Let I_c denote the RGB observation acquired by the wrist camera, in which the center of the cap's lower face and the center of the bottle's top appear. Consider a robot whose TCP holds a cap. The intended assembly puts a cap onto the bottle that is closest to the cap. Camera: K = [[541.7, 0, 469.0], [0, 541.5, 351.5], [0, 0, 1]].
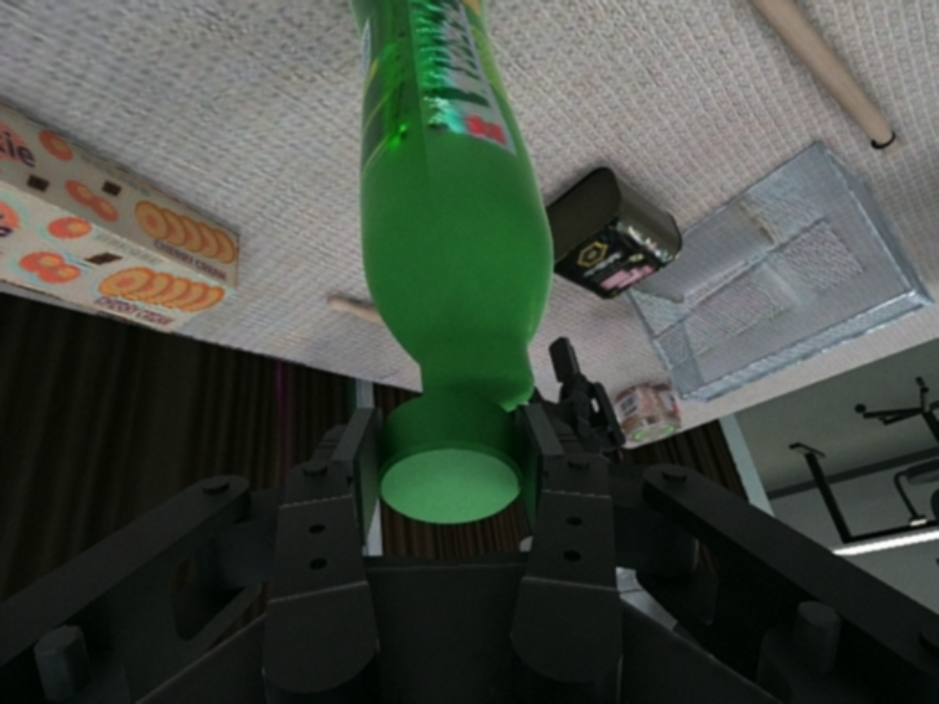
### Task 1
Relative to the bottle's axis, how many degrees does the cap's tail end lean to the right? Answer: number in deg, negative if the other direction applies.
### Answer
-4.6
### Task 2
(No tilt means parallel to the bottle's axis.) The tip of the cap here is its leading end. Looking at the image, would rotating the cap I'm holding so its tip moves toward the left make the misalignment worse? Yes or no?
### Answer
No
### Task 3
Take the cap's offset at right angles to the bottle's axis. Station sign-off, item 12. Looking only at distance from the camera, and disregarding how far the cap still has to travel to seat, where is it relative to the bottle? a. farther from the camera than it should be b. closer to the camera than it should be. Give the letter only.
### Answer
a
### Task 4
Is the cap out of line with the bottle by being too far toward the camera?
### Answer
No
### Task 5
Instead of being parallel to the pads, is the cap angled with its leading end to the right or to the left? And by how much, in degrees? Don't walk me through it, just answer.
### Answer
right, 0.1 degrees
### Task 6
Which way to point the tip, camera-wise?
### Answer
Toward the camera.
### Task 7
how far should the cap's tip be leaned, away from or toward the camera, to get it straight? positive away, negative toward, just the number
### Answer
-17.4°
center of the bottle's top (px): (480, 398)
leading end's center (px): (449, 437)
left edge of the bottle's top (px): (425, 406)
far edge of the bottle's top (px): (481, 418)
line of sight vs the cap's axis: 53.2 degrees
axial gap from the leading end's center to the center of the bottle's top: 10.0 mm
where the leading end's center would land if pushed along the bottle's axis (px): (445, 406)
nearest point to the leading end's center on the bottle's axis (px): (485, 429)
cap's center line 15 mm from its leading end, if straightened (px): (455, 487)
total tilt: 18.0 degrees
